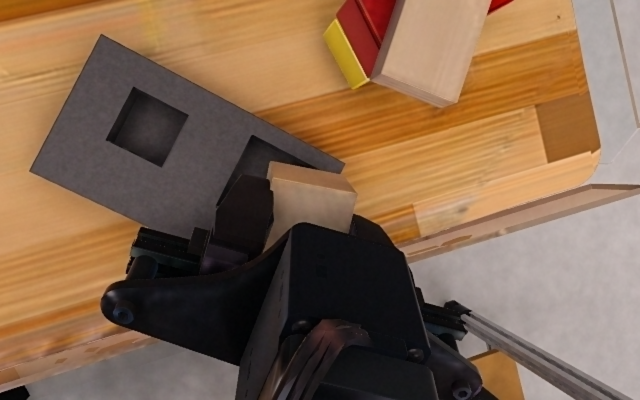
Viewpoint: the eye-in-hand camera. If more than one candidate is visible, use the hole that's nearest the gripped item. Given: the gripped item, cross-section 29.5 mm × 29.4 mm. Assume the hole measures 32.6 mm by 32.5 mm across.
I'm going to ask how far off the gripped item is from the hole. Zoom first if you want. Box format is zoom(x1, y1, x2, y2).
zoom(150, 20, 430, 300)
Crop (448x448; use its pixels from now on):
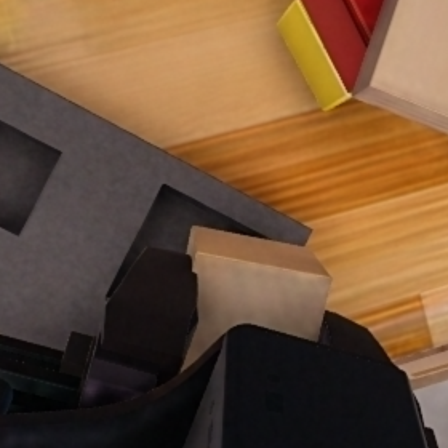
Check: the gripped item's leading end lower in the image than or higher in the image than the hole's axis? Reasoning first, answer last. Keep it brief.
Leading end at (239, 294), hole at (191, 270)
Gap along the axis ≈ 8.5 mm
Pushed straight in, it lands at (234, 292)
Its miss has a component of 22.0 px toward the bottom of the picture
Scale that way ≈ 3.96 px/mm
Offset = 22.0 / 3.96 = 5.6 mm
Answer: Lower
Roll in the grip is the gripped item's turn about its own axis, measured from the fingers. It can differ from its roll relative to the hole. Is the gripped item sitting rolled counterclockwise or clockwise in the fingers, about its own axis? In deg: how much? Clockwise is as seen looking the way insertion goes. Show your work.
Across its leading end, its midline runs from (179, 283) to (297, 305)
Square in the fingers, that would run from (181, 277) to (295, 310)
So it's rolled about 6° counterclockwise
Answer: 6° counterclockwise
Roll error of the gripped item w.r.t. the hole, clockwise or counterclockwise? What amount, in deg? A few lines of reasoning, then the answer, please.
Across its leading end, its midline runs from (179, 283) to (297, 305)
Matched to the hole, that would run from (185, 267) to (291, 320)
So it's rolled about 16° counterclockwise
Answer: 16° counterclockwise
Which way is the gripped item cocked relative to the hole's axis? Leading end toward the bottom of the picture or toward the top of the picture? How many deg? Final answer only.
12° up
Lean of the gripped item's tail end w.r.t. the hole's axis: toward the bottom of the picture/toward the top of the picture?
Down
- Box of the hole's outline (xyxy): [103, 182, 277, 356]
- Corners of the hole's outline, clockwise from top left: (163, 182), (277, 242), (219, 356), (103, 299)
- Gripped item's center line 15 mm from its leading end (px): (244, 311)
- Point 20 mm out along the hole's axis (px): (199, 273)
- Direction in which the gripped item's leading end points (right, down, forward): [-0.12, -0.26, 0.96]
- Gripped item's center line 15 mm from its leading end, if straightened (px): (249, 298)
